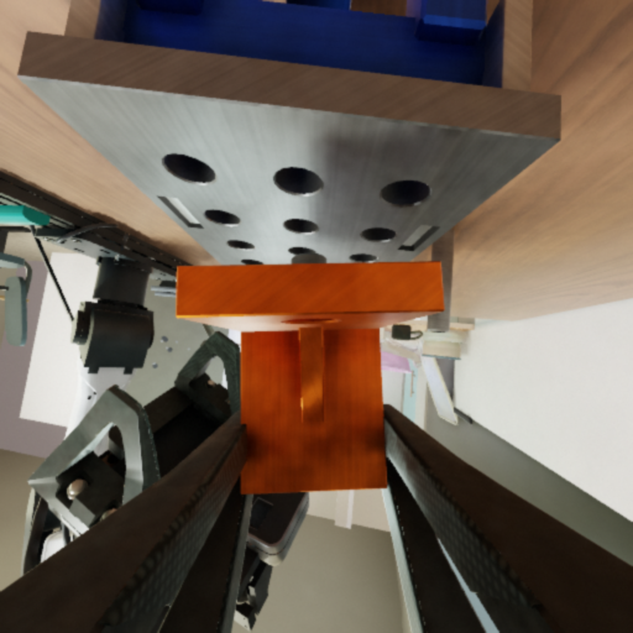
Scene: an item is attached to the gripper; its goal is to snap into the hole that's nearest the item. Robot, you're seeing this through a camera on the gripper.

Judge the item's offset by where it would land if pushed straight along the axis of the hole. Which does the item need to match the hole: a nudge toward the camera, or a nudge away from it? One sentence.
It needs a nudge away from the camera.
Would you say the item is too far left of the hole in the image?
No
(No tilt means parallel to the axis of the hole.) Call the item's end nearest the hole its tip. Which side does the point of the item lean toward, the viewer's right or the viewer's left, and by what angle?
The viewer's left, 7.2°
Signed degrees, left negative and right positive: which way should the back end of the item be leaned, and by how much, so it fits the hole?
-7.2°
